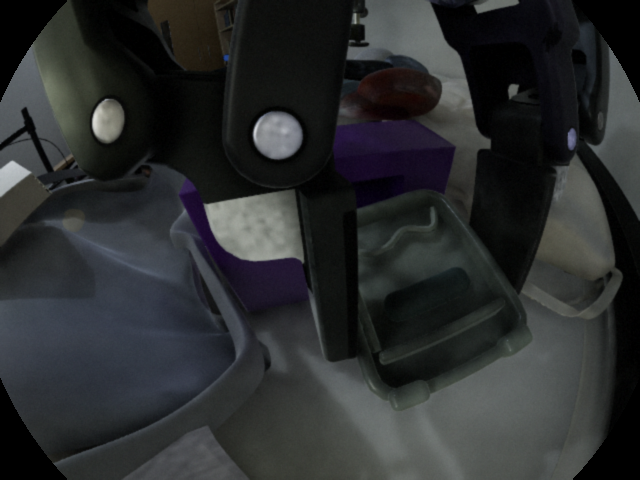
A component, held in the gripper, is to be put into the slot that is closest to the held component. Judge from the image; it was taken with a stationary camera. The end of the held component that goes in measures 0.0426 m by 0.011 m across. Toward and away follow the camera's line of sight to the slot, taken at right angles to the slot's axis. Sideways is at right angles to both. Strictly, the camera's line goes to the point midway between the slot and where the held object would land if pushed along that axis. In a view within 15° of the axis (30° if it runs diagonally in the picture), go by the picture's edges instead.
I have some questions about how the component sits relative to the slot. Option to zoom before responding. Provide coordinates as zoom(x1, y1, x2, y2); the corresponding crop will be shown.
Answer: zoom(220, 80, 530, 390)
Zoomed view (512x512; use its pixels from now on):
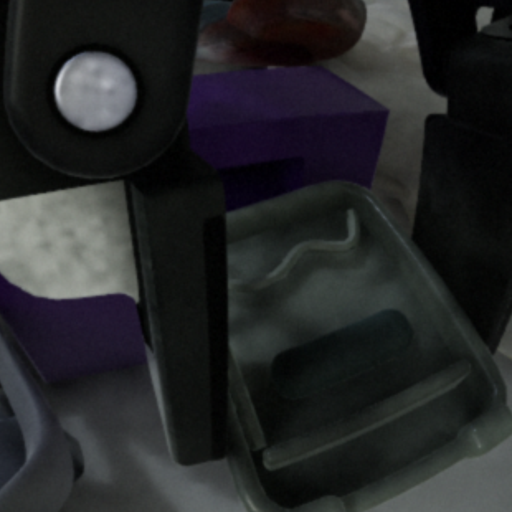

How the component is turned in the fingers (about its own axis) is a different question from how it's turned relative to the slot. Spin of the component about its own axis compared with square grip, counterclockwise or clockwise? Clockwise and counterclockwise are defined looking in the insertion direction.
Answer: counterclockwise

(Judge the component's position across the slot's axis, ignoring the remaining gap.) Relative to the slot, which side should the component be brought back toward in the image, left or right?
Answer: Left

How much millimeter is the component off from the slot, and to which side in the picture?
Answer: 7 mm to the right

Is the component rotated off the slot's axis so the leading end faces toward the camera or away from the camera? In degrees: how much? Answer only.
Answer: toward, 4 degrees

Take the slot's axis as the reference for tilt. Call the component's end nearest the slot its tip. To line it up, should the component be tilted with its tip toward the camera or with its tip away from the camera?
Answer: Tilt it 4° with its tip away from the camera.

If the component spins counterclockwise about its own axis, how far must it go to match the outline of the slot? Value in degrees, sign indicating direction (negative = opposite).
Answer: -11

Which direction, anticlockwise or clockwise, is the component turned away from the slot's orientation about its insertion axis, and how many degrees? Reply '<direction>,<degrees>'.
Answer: anticlockwise,11

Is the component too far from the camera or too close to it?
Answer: Too far from the camera, by 5 mm.

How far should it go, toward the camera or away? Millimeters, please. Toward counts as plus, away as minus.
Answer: +5 mm

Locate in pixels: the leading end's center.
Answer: (261, 218)

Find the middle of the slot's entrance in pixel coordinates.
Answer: (210, 195)

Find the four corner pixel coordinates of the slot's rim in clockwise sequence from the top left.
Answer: (101, 191), (306, 155), (299, 201), (111, 237)

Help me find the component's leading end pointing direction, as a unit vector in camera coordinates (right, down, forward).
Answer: [-0.22, -0.73, 0.65]

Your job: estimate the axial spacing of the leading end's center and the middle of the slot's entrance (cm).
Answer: 0.9 cm

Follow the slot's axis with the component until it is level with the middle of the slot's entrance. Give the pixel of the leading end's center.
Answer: (246, 194)

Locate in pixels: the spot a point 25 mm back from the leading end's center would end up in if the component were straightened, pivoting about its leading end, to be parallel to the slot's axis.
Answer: (317, 313)
